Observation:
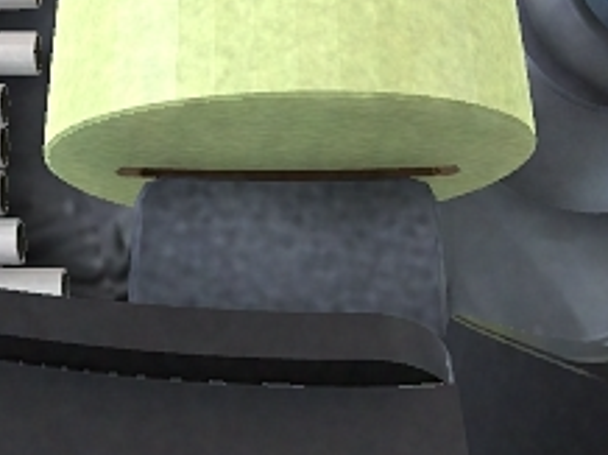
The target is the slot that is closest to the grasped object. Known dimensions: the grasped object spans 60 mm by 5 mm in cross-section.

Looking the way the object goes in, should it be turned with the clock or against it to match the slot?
With it
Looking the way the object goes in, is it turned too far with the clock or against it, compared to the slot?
Against it
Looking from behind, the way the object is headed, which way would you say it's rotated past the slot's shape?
Counterclockwise.
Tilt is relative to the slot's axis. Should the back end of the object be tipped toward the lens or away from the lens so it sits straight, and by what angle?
Away from the lens, 7.0°
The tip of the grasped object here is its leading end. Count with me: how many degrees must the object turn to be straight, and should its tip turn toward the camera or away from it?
7.0 degrees, toward the camera.
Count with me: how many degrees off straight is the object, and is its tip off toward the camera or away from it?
7.0 degrees, away from the camera.
